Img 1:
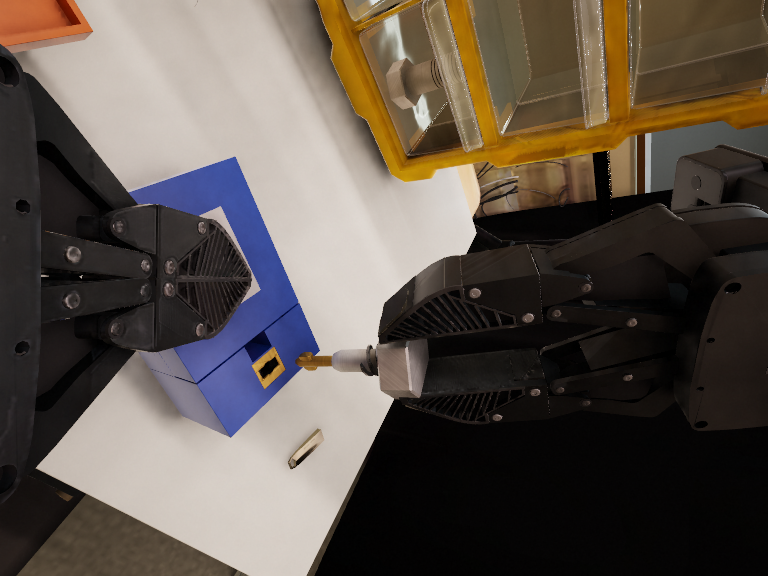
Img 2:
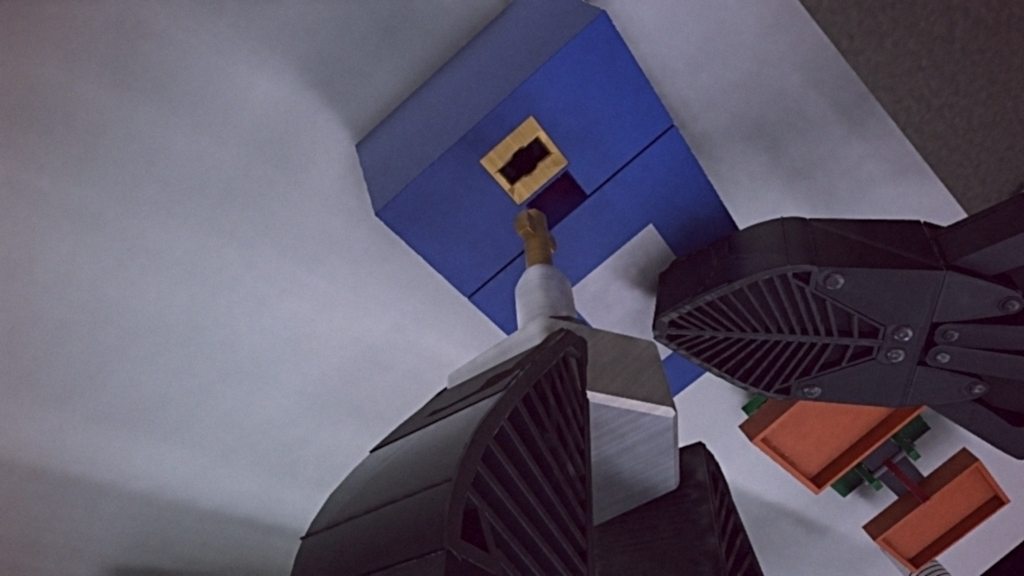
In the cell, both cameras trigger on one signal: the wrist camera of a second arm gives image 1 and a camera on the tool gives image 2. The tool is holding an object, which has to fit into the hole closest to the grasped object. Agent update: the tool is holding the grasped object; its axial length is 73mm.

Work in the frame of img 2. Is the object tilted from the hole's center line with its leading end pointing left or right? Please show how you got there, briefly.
Leading end at (532, 213)
30 mm back along its center line: (543, 294)
If it were straight, that would be at (578, 274)
The difference has a component of 32.1 px left
At about 4.56 px/mm, that's 32.1 / 4.56 = 7.0 mm
Its tail end leans asin(7.0 / 30) = 13° that way, so its leading end points right
Final answer: right
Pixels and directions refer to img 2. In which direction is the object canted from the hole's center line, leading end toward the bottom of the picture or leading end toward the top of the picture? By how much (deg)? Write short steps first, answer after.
Leading end at (532, 213)
30 mm back along its center line: (543, 294)
If it were straight, that would be at (578, 274)
The difference has a component of 17.3 px toward the bottom of the picture
At about 4.05 px/mm, that's 17.3 / 4.05 = 4.3 mm
Its tail end leans asin(4.3 / 30) = 8° that way, so its leading end points toward the top of the picture
Final answer: 8° up
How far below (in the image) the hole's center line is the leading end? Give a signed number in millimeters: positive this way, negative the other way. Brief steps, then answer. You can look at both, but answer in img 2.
Leading end at (532, 213), hole at (525, 162)
Gap along the axis ≈ 18.0 mm
Pushed straight in, it lands at (511, 184)
Its miss has a component of 21.0 px toward the bottom of the picture
Scale that way ≈ 3.54 px/mm
Offset = 21.0 / 3.54 = 5.9 mm
Final answer: 5.9
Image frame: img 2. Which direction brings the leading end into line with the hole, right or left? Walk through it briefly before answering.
Leading end at (532, 213), hole at (525, 162)
Gap along the axis ≈ 18.0 mm
Pushed straight in, it lands at (511, 184)
Its miss has a component of 13.6 px left
Scale that way ≈ 3.63 px/mm
Offset = 13.6 / 3.63 = 3.7 mm
Final answer: right
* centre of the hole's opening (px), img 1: (269, 367)
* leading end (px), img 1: (296, 361)
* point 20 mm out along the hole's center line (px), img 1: (292, 373)
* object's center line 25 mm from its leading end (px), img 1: (335, 360)
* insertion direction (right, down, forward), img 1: [-0.81, -0.03, 0.58]
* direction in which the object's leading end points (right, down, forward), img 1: [-0.93, 0.08, 0.36]
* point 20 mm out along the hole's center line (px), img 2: (550, 192)
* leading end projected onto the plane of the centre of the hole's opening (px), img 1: (275, 357)
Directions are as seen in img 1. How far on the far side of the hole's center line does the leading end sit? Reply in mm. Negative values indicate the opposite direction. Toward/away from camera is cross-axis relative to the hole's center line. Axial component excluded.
2.5
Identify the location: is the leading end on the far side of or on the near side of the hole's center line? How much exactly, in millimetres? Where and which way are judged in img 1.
2.5 mm to the far side
